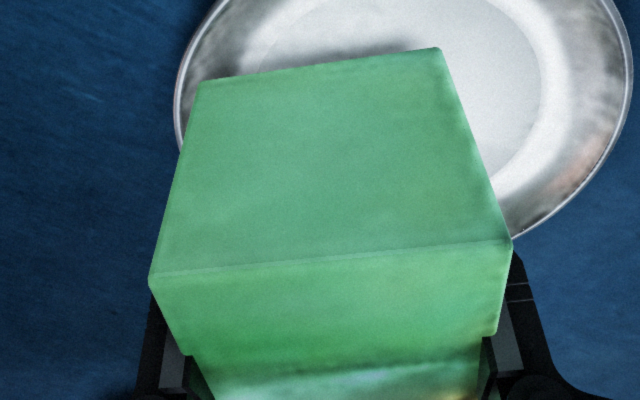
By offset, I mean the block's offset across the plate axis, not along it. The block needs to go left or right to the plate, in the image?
Right
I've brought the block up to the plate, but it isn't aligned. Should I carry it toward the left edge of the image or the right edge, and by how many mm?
The right edge, 21.3 mm
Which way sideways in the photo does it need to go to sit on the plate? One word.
right
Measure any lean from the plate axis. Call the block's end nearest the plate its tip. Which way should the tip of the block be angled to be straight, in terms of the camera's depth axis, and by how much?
Toward the camera, 5°
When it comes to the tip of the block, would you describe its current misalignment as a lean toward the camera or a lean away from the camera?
Away
